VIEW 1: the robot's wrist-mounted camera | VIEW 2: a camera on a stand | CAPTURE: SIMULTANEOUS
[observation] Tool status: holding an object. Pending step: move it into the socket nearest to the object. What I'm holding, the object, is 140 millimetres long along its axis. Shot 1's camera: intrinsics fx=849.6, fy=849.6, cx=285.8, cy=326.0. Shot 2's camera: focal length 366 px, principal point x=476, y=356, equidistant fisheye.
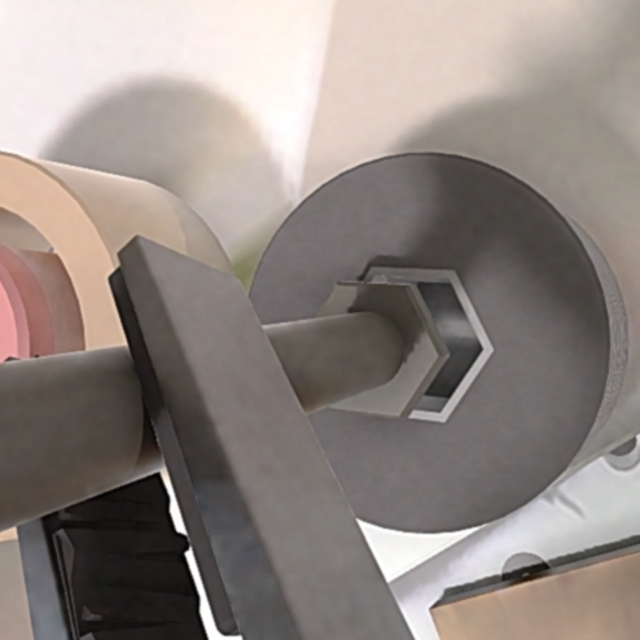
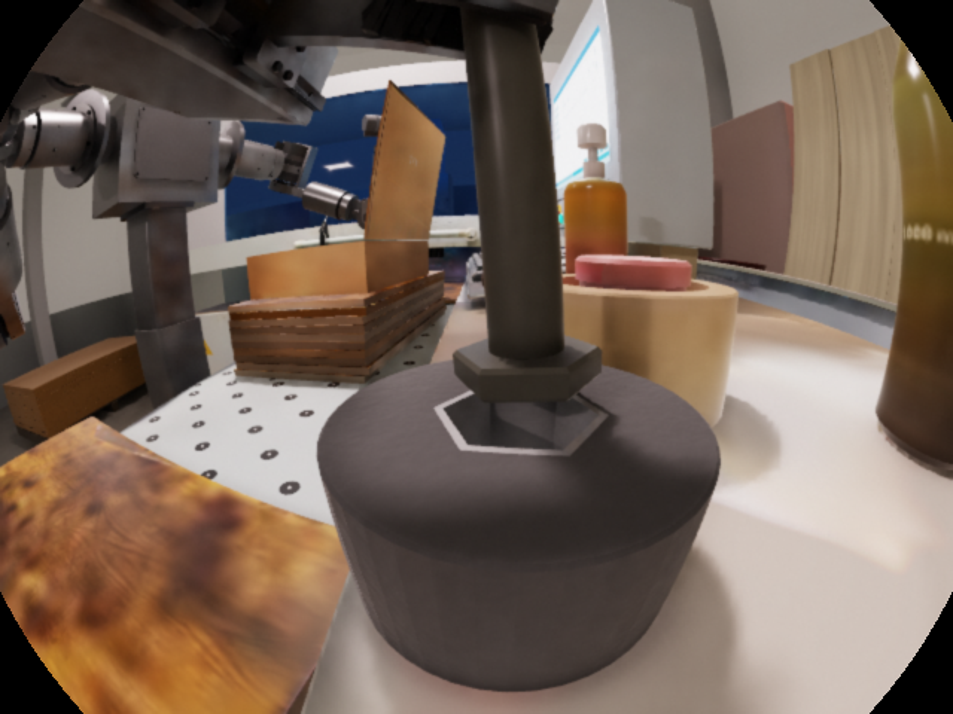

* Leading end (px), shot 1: x=377, y=347
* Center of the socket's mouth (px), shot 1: x=407, y=342
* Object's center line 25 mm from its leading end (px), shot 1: x=336, y=356
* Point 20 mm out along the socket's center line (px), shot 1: x=377, y=344
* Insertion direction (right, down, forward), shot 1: [0.45, 0.00, 0.89]
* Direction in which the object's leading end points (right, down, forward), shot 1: [0.43, -0.05, 0.90]
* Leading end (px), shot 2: x=527, y=377
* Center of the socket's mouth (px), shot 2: x=520, y=412
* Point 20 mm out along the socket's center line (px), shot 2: x=522, y=324
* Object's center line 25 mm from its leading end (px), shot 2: x=522, y=266
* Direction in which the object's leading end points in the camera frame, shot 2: [0.07, 0.96, 0.28]
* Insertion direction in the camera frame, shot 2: [0.02, 0.96, 0.30]
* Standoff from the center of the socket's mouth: 6.6 mm
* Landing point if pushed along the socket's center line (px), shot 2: x=526, y=403
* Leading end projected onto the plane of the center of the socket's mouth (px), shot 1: x=387, y=346
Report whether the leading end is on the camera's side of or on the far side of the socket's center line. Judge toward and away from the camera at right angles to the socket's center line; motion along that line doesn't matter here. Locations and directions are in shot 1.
Far side
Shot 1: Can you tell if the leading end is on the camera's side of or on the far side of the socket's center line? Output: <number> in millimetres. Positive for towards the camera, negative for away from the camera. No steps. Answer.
-4.9
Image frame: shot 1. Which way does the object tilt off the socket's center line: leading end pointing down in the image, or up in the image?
Up
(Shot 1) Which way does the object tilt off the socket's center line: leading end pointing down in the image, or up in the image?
Up
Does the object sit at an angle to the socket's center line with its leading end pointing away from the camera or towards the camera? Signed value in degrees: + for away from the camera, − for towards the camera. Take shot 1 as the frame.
1
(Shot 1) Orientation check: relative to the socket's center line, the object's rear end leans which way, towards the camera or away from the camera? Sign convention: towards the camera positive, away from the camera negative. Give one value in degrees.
1
